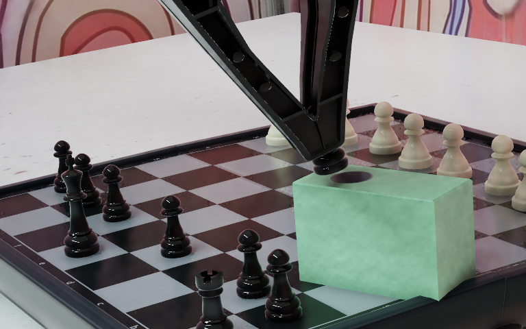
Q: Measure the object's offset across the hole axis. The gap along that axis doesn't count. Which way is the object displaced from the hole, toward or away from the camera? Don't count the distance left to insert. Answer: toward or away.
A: toward
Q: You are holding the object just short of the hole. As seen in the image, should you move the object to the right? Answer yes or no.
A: Yes
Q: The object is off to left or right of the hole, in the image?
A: Left
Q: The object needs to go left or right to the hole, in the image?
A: Right
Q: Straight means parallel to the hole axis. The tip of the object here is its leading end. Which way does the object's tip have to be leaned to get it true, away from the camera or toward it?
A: Toward
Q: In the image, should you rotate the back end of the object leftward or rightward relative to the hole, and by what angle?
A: Rightward, 11.7°
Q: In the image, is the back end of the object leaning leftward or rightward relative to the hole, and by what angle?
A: Leftward, 11.7°
